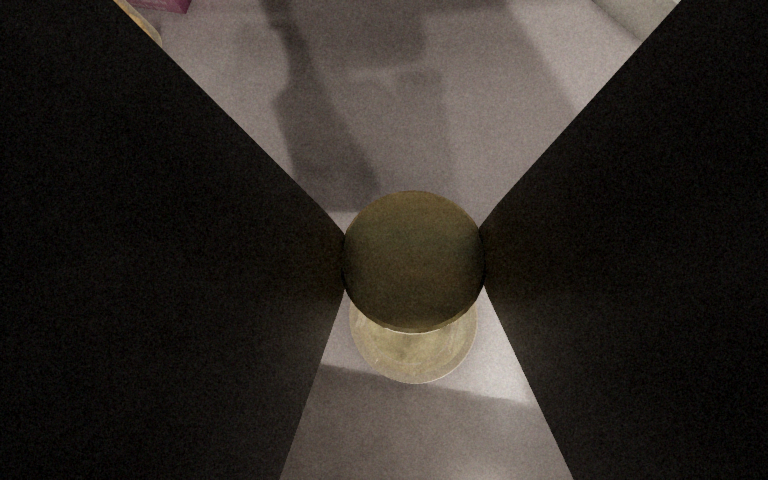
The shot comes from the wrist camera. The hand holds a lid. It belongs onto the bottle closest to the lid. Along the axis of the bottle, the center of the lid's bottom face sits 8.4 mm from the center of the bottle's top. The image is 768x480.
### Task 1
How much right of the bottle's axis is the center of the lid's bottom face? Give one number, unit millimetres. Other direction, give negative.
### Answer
2
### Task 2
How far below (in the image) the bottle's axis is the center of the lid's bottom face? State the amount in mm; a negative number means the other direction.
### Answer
-16
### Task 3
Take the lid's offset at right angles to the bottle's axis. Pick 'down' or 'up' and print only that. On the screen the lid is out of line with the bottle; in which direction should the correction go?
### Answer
down
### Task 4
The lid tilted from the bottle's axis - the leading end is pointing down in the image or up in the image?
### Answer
Down
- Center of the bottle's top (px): (407, 320)
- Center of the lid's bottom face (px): (411, 265)
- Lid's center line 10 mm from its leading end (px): (411, 255)
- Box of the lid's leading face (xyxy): [346, 204, 479, 334]
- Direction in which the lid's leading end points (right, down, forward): [0.08, 0.32, 0.94]
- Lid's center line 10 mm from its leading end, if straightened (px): (409, 261)
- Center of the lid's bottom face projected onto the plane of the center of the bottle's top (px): (413, 267)
